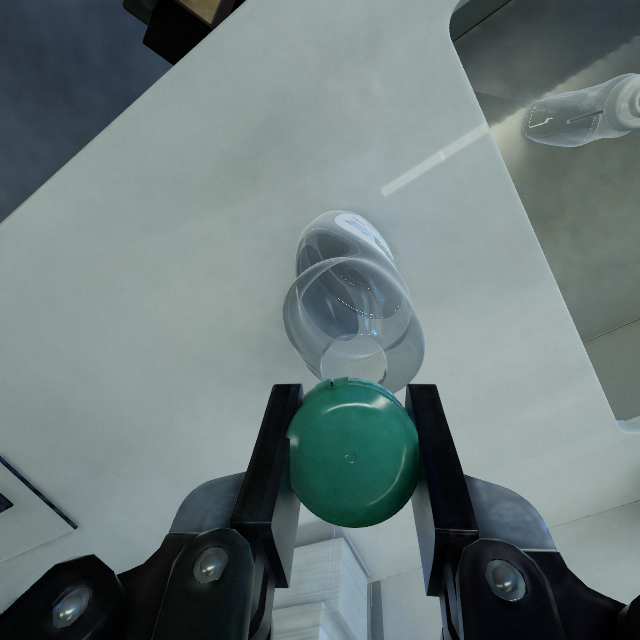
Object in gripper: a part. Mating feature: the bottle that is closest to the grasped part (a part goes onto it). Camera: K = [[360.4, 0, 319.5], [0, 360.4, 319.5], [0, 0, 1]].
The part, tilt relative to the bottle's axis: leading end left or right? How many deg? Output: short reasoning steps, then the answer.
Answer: Leading end at (353, 435)
20 mm back along its center line: (351, 454)
If it were straight, that would be at (352, 498)
The difference has a component of 1.5 px left
At about 4.84 px/mm, that's 1.5 / 4.84 = 0.3 mm
Its back end leans asin(0.3 / 20) = 1° that way, so its leading end points right
=> 1° right

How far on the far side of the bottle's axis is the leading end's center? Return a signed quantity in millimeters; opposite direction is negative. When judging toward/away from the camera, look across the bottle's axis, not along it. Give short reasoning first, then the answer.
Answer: Leading end at (353, 435), bottle at (353, 363)
Gap along the axis ≈ 38.8 mm
Pushed straight on, it lands at (354, 363)
Its miss has a component of 0.2 px to the far side
Scale that way ≈ 2.46 px/mm
Offset = 0.2 / 2.46 = 0.1 mm
=> 0.1

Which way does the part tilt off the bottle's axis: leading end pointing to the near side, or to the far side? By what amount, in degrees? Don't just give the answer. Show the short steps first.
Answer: If it were straight, the part would be seen about 39° from end-on
It's seen about 11° from end-on
Its back end leans 39 - 11 = 28° to the near side, so its leading end points to the far side
=> 28° to the far side

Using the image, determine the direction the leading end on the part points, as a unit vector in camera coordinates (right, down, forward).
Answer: [0.11, 0.11, 0.99]

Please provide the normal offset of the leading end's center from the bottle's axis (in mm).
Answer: 0.2
